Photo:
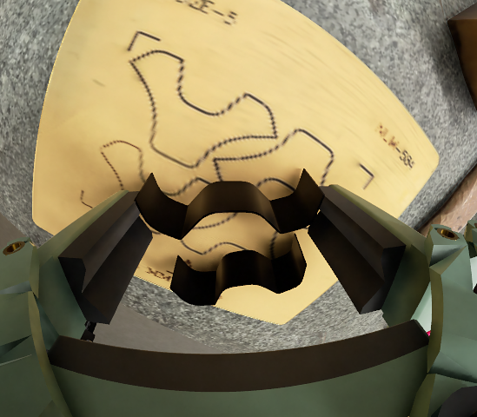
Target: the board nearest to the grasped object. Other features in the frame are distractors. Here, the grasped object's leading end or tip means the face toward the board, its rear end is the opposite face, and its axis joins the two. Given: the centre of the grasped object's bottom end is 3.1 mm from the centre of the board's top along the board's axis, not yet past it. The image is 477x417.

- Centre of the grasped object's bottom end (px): [228, 187]
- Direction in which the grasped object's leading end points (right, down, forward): [-0.02, -0.53, 0.85]
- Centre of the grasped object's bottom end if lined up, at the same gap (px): [223, 189]
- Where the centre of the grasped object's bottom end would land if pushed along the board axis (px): [228, 184]
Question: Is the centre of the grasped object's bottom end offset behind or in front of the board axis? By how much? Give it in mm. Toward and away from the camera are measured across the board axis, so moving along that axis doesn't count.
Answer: In front, 1.1 mm
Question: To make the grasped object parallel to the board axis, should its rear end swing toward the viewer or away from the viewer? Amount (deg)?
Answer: Toward, 1.0 degrees
